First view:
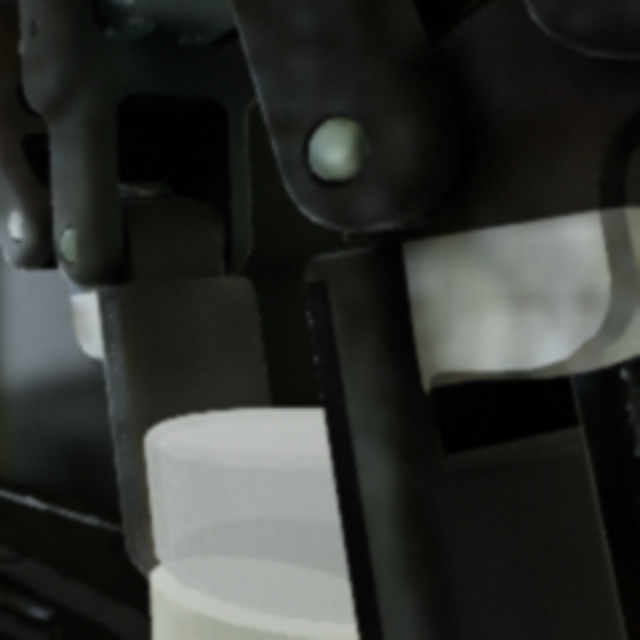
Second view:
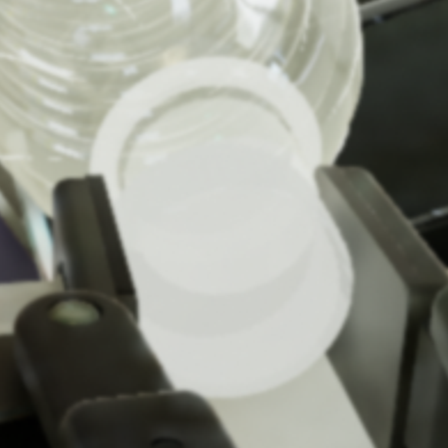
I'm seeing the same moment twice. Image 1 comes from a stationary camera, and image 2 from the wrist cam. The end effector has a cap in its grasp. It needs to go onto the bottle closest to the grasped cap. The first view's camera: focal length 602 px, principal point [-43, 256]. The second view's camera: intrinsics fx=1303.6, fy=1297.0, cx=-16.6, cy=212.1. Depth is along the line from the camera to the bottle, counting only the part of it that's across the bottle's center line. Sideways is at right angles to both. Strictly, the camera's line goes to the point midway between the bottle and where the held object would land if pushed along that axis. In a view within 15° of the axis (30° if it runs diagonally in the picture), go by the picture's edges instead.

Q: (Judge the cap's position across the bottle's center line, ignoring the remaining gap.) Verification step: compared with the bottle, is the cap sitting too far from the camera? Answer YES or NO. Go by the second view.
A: YES

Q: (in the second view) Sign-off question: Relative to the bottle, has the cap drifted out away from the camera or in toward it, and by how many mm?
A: Out away from the camera, 1.0 mm

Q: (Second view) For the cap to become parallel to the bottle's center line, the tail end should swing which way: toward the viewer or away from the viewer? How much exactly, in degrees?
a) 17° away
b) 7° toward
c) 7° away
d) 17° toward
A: c

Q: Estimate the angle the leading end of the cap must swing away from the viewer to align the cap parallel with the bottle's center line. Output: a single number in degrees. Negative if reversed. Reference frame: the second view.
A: -7
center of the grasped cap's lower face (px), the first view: [299, 557]
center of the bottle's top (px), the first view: [266, 589]
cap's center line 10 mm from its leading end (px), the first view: [285, 459]
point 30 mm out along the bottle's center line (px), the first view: [247, 311]
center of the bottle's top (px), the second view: [228, 218]
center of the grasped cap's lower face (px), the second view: [213, 249]
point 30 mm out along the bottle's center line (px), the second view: [286, 358]
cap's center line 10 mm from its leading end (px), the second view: [227, 284]
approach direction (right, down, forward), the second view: [-0.05, -0.51, 0.86]
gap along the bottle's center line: 3.9 mm
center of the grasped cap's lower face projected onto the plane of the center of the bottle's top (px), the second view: [207, 233]
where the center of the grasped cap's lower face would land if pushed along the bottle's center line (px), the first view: [302, 596]
